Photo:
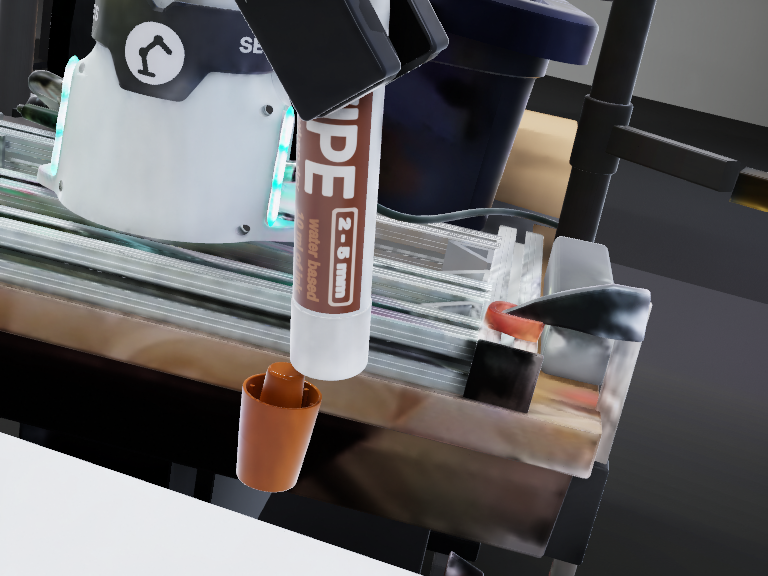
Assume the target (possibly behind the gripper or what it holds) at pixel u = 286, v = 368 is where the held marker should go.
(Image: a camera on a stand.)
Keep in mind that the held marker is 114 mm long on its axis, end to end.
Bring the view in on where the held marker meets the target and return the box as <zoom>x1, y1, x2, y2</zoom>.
<zoom>260, 230, 460, 430</zoom>
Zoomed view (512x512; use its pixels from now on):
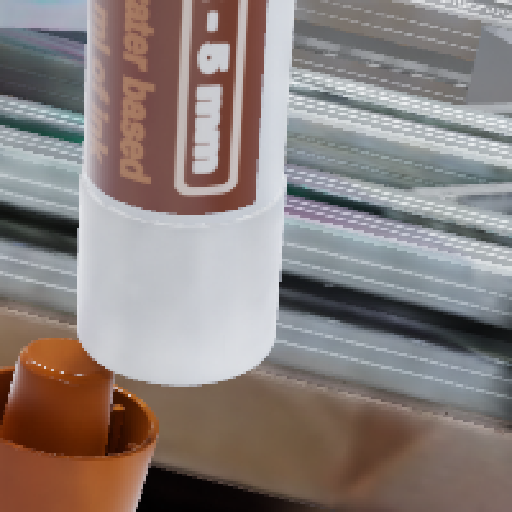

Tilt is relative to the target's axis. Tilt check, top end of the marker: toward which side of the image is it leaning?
Left

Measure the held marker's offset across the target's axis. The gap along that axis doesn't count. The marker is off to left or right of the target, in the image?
Right

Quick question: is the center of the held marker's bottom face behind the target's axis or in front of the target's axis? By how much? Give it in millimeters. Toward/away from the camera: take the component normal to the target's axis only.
0 mm

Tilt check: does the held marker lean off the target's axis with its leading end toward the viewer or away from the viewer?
away

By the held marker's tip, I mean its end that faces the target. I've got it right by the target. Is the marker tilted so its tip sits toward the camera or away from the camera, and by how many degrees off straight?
Tip away from the camera, 9.3°
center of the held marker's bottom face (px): (176, 332)
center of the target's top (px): (68, 355)
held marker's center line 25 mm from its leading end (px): (187, 84)
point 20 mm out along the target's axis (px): (106, 150)
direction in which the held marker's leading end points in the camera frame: [-0.06, 0.88, 0.48]
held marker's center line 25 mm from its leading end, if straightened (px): (228, 71)
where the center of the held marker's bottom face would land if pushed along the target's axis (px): (167, 375)
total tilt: 11.9°
